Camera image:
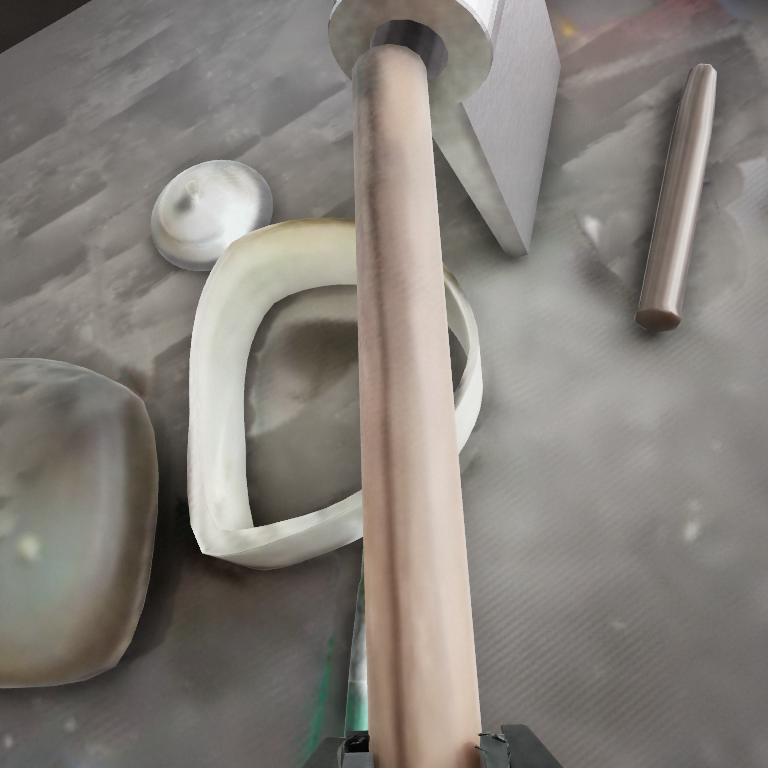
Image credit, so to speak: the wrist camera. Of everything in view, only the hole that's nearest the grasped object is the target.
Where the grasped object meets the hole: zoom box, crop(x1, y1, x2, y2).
crop(170, 0, 560, 390)
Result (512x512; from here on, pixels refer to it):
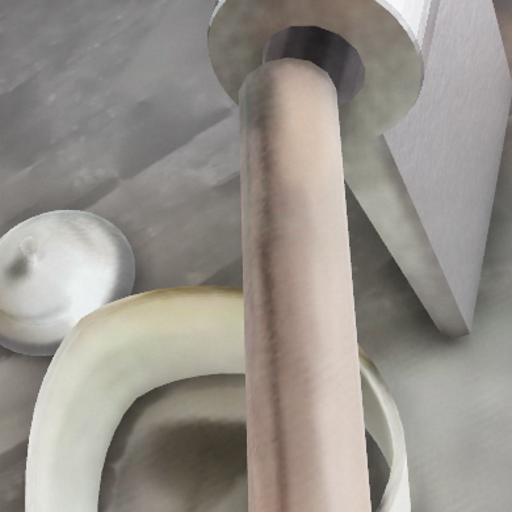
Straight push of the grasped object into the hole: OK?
Not yet. Swing the grasped object's back end 13° left and 9° away from the camera, pivoting on its leading end. Shift the grasped object 2 mm right and 1 mm towards the camera. Then push it straight in.
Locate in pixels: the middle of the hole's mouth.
(313, 68)
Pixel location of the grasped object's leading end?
(287, 99)
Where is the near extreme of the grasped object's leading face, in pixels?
(295, 57)
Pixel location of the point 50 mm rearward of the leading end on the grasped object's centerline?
(309, 506)
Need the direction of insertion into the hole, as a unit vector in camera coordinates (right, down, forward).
[0.21, -0.93, 0.29]
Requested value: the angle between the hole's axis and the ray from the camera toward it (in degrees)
48°
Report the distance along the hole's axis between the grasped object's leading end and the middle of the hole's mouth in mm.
4 mm
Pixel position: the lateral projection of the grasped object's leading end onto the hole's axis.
(305, 100)
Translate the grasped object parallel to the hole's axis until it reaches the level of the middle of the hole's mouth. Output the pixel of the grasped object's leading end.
(295, 68)
